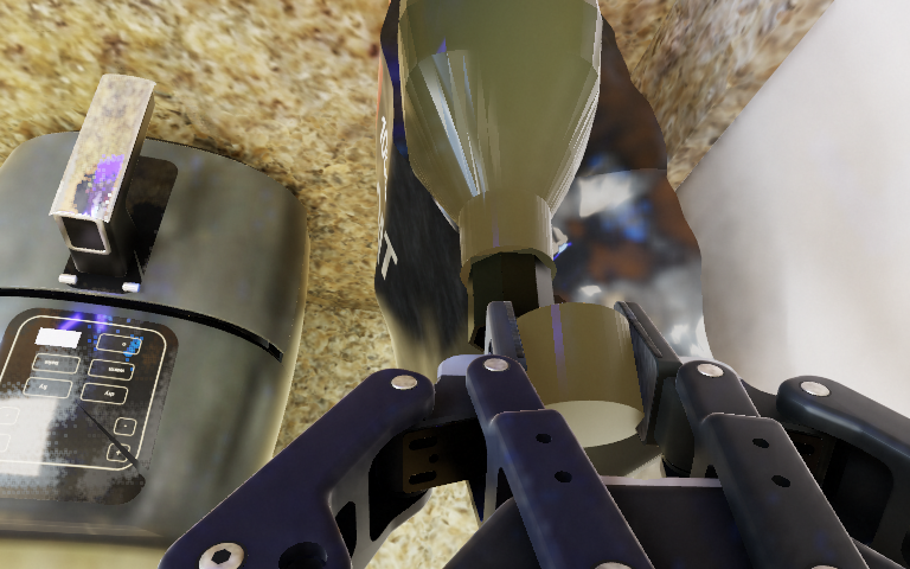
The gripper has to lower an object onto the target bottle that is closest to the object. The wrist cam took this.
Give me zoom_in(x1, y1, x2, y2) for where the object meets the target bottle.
zoom_in(410, 170, 720, 480)
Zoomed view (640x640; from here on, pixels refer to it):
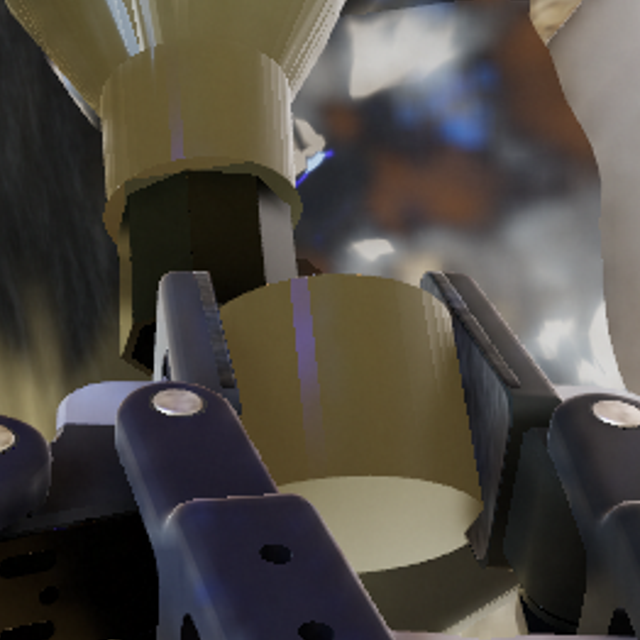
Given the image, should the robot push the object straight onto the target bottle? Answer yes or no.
No. Move the object 15.0 mm left and 16.6 mm away from the camera. Then push it straight on.
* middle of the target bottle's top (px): [211, 347]
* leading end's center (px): [322, 336]
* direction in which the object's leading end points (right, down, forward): [0.01, -0.83, 0.55]
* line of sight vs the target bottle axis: 62°
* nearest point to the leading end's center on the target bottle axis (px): [215, 400]
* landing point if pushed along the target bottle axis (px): [315, 279]
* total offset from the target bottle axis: 22.4 mm
